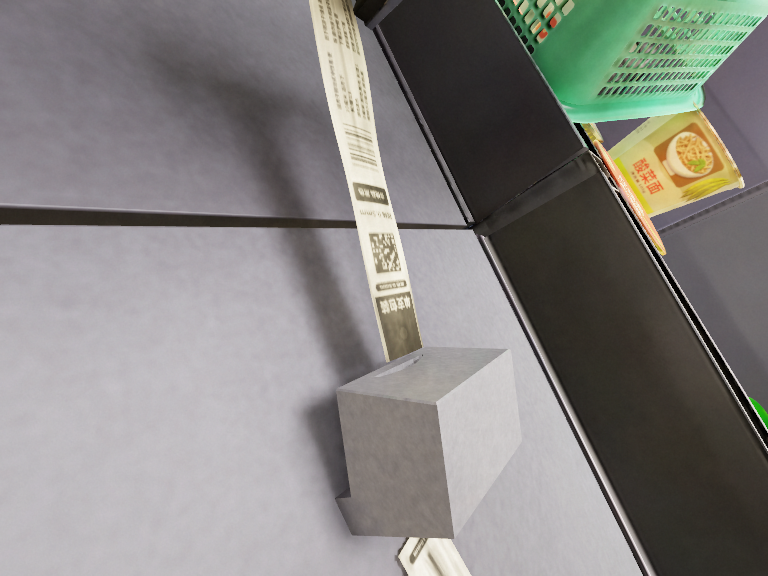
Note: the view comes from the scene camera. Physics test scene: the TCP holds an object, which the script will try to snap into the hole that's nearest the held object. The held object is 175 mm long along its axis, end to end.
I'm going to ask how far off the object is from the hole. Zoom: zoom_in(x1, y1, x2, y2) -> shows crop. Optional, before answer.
zoom_in(310, 170, 630, 490)
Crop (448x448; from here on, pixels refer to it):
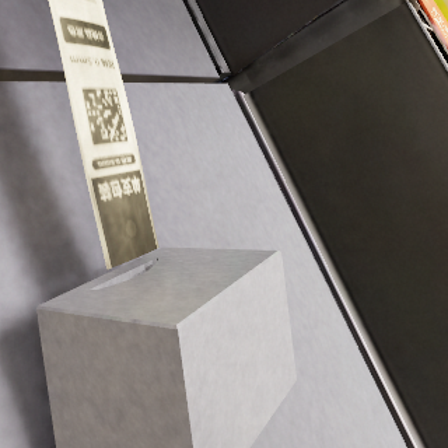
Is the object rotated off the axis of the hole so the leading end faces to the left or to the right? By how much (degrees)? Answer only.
4° right
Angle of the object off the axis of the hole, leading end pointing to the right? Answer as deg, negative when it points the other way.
4
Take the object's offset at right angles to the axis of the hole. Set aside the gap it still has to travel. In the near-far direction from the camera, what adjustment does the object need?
Move it nearer the camera.
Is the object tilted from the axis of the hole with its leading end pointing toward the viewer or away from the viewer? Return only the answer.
Toward
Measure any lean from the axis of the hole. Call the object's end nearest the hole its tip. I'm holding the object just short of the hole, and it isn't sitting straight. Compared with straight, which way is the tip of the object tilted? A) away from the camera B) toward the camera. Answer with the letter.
B
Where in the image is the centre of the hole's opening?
(134, 273)
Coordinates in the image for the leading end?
(136, 257)
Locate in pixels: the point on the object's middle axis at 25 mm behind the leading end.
(118, 172)
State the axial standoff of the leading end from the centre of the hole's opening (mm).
3.3
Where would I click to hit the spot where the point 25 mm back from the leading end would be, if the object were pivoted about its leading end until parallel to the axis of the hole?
(125, 171)
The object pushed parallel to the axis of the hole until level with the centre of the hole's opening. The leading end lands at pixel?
(138, 268)
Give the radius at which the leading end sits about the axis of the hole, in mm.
4.2
